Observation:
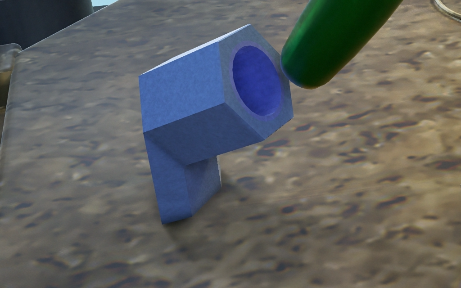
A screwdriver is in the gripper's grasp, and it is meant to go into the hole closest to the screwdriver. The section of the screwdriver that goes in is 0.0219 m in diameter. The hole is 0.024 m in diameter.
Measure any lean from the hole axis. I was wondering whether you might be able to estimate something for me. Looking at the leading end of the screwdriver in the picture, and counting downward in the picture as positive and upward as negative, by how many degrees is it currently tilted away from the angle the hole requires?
+26°

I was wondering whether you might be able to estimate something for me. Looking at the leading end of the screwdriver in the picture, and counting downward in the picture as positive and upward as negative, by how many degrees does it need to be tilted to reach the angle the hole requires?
-26°

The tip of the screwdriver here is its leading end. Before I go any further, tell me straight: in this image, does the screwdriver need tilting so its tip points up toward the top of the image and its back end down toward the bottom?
Yes

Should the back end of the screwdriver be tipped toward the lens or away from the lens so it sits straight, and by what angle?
Away from the lens, 8°

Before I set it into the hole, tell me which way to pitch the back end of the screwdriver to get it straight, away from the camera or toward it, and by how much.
Away from the camera by 8°

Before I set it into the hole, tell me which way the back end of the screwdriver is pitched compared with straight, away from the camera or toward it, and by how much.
Toward the camera by 8°

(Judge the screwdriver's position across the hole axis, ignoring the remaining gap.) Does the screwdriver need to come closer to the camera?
Yes.

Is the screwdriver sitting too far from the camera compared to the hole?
Yes

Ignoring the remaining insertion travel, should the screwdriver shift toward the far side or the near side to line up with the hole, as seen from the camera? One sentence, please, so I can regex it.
It should shift toward the near side.
